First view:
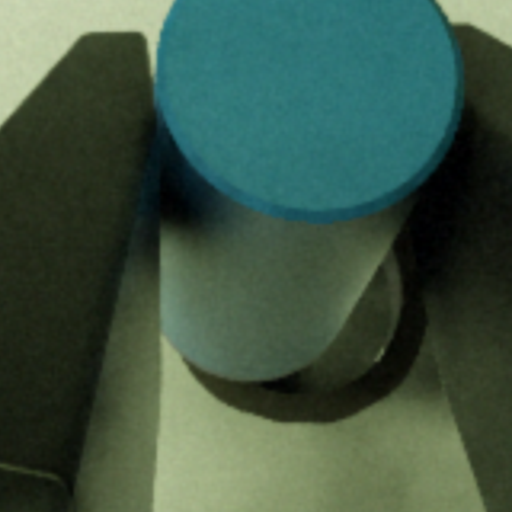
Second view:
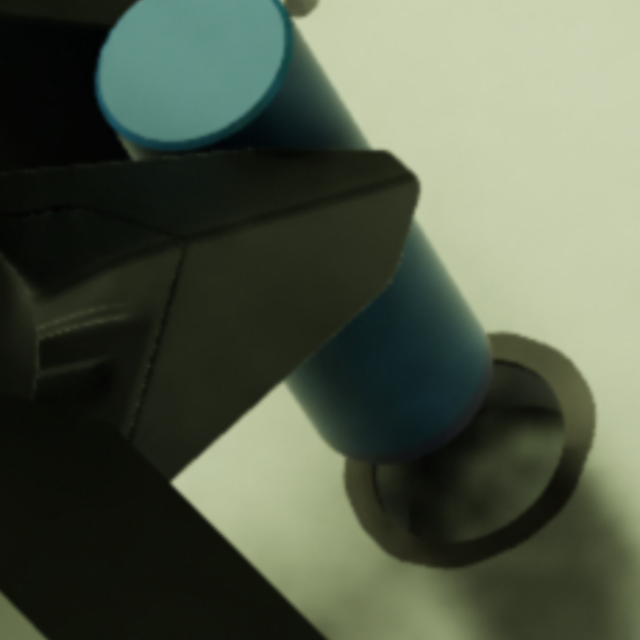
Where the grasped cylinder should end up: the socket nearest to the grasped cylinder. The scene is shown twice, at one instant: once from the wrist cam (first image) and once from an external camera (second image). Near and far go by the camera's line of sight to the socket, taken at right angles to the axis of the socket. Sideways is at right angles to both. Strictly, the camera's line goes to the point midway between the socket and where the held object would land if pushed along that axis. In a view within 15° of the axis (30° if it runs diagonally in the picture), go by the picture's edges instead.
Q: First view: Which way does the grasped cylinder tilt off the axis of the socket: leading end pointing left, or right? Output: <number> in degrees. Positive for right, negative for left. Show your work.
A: Leading end at (246, 276)
30 mm back along its center line: (278, 169)
If it were straight, that would be at (266, 197)
The difference has a component of 14.5 px right
At about 16.3 px/mm, that's 14.5 / 16.3 = 0.9 mm
Its upper end leans asin(0.9 / 30) = 2° that way, so its leading end points left
Answer: -2
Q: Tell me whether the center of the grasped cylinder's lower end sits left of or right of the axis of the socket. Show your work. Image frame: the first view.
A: Leading end at (246, 276), socket at (295, 285)
Gap along the axis ≈ 7.1 mm
Pushed straight in, it lands at (242, 290)
Its miss has a component of 53.2 px left
Scale that way ≈ 12.39 px/mm
Offset = 53.2 / 12.39 = 4.3 mm
Answer: left
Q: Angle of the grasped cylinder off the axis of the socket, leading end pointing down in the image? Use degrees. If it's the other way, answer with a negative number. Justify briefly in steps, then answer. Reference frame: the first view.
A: Leading end at (246, 276)
30 mm back along its center line: (278, 169)
If it were straight, that would be at (266, 197)
The difference has a component of 28.4 px up in the image
At about 16.09 px/mm, that's 28.4 / 16.09 = 1.8 mm
Its upper end leans asin(1.8 / 30) = 3° that way, so its leading end points down in the image
Answer: 3
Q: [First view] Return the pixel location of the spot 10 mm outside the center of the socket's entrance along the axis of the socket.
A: (304, 264)
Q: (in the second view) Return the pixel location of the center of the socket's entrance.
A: (467, 450)
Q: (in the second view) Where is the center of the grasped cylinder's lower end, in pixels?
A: (401, 382)
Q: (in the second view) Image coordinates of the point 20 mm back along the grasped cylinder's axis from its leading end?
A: (319, 255)
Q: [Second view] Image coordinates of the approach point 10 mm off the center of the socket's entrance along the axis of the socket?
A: (421, 391)
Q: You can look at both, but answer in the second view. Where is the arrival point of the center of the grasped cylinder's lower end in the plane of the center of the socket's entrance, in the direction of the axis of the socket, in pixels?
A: (435, 423)
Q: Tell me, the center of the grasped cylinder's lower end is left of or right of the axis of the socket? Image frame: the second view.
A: left
